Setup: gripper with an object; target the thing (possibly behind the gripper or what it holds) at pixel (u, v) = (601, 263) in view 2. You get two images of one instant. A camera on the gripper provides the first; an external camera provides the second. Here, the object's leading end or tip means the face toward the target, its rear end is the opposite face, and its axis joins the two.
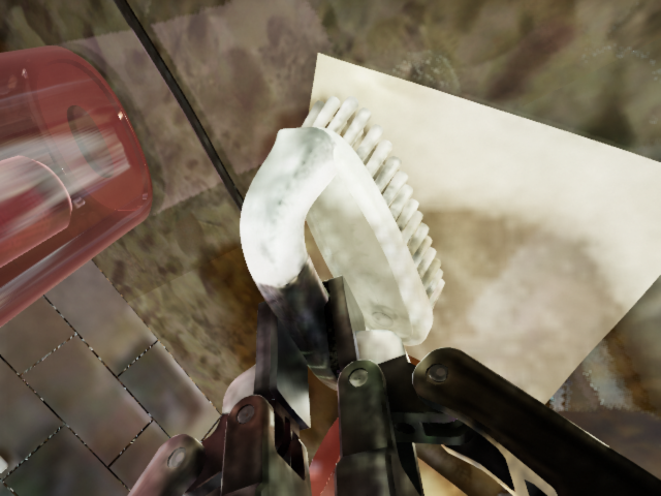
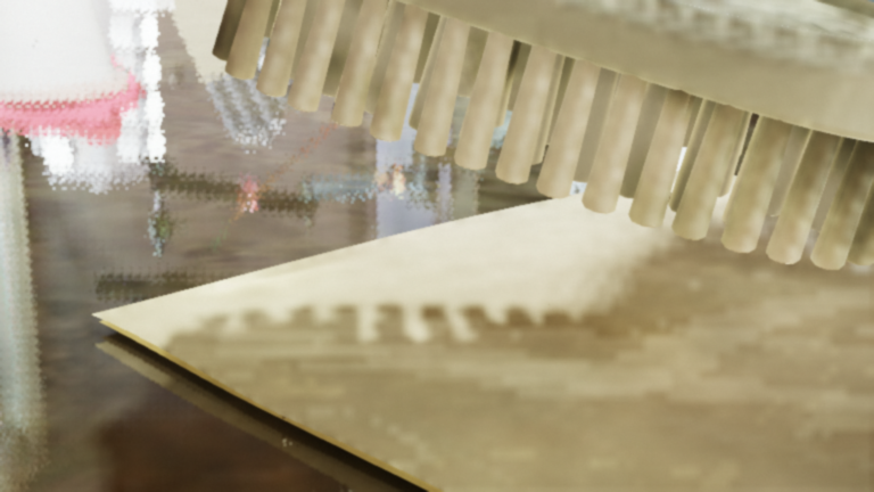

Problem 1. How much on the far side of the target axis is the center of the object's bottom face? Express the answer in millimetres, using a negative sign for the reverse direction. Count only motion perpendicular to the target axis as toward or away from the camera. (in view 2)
-20

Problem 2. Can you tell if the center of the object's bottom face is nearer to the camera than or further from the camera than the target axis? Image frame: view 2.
nearer

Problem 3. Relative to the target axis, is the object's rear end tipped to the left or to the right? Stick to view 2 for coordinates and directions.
right

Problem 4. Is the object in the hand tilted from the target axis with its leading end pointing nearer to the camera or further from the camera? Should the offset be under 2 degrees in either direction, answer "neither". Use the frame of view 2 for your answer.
further

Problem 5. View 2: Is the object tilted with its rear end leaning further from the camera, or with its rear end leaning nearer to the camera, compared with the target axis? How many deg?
nearer, 13 degrees
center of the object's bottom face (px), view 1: [383, 210]
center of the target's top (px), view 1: [453, 196]
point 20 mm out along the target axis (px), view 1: [441, 217]
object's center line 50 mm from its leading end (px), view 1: [319, 304]
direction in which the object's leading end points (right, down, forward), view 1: [0.51, -0.70, 0.50]
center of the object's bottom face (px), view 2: [536, 138]
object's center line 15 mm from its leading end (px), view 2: [559, 45]
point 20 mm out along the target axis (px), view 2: [607, 148]
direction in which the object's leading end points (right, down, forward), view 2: [-0.19, 0.85, 0.50]
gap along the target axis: 25 mm
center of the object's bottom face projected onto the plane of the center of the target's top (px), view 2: [530, 296]
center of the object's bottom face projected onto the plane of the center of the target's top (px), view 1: [403, 185]

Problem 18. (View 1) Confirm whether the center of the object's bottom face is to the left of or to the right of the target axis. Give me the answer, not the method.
left

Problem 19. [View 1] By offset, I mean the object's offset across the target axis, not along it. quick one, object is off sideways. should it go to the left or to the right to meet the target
to the right
